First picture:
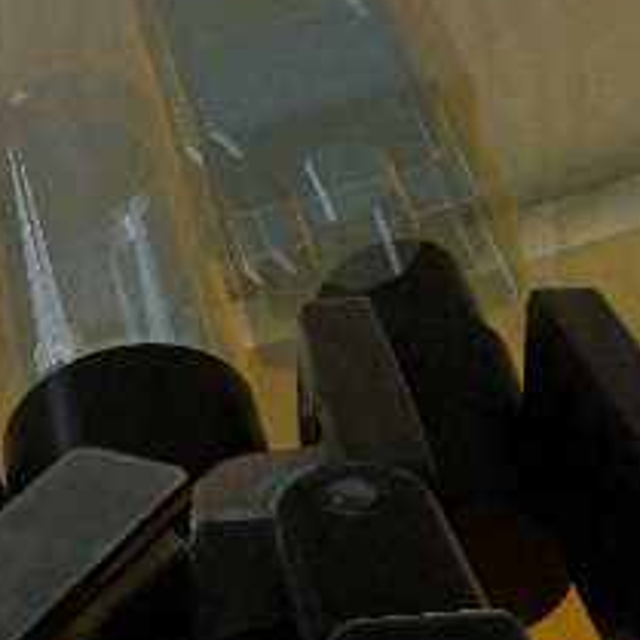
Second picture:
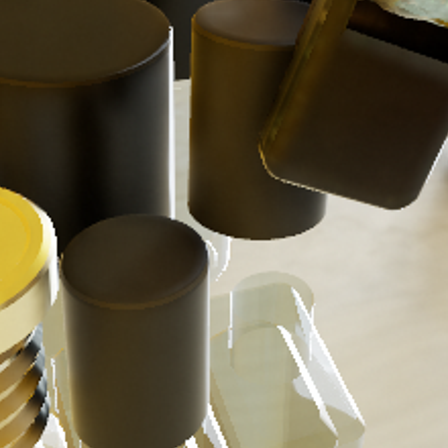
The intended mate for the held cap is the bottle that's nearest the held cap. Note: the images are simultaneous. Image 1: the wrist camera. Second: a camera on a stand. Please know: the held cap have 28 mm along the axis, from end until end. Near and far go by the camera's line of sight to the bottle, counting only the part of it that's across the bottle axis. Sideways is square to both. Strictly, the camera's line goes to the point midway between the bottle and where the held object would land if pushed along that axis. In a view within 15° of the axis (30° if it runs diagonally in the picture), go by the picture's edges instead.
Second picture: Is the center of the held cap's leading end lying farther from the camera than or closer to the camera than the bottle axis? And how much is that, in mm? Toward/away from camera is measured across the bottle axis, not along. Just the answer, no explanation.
Closer, 1.6 mm
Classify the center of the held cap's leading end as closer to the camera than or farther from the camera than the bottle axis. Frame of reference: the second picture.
Closer
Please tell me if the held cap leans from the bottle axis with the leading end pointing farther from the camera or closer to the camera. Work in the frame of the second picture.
Closer
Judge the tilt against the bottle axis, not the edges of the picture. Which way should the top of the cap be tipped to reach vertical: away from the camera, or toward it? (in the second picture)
toward
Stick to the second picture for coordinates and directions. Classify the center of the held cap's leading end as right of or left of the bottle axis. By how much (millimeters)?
Left, 2.6 mm
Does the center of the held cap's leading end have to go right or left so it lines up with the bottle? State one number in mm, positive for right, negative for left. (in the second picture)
+2.6
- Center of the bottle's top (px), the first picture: (367, 247)
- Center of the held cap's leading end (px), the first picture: (422, 379)
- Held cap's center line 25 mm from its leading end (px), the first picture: (469, 564)
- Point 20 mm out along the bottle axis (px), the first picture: (417, 372)
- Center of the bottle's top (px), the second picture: (272, 298)
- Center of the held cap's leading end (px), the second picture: (257, 203)
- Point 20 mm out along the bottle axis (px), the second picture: (277, 188)
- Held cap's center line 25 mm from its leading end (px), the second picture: (266, 36)
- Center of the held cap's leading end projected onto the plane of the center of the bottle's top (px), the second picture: (254, 305)
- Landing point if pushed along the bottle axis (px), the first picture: (375, 264)
